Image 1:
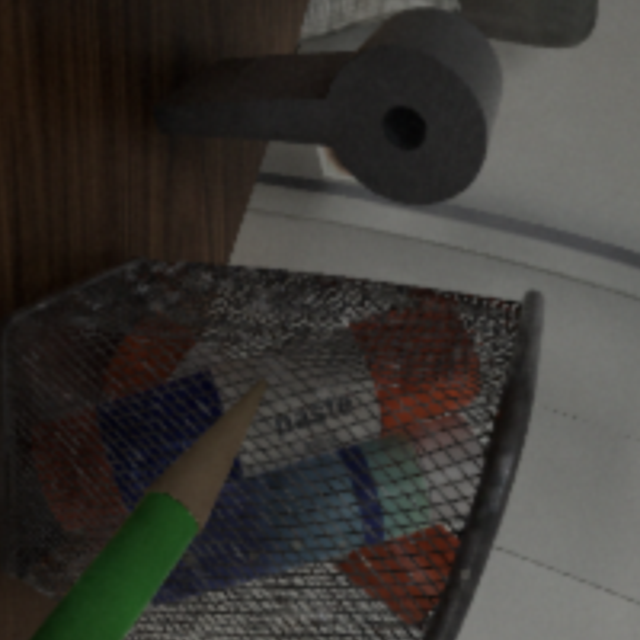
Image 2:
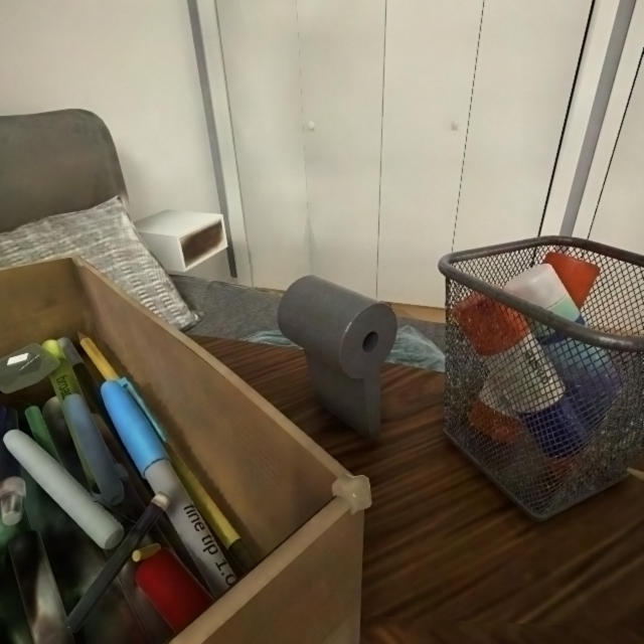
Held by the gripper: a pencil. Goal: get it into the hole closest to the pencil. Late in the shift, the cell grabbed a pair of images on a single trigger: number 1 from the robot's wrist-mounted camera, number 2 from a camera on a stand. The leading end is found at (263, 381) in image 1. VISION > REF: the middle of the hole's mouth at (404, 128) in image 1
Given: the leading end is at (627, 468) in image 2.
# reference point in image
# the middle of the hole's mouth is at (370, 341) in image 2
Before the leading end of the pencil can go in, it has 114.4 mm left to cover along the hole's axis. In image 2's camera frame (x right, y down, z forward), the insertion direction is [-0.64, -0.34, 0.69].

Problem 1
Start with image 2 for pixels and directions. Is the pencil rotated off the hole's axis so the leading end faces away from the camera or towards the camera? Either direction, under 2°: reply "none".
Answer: Towards
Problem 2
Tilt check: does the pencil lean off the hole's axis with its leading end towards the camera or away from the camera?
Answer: Towards
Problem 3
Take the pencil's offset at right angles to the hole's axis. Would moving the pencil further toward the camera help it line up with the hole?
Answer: No
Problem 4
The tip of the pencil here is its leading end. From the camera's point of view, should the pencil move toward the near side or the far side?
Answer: Toward the far side.
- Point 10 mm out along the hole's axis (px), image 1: (396, 141)
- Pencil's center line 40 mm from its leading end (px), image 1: (104, 603)
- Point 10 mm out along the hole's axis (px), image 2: (385, 349)
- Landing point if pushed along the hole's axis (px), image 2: (368, 338)
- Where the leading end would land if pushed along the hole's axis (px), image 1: (414, 125)
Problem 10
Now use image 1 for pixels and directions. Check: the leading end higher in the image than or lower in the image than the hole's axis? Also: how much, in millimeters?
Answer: Higher, 2.0 mm
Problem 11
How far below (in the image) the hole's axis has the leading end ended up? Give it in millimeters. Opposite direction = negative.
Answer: -2.0
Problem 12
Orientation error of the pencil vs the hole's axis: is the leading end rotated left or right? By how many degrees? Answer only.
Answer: Right, 3°
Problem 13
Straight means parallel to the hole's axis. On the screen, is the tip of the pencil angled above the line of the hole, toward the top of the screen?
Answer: Yes
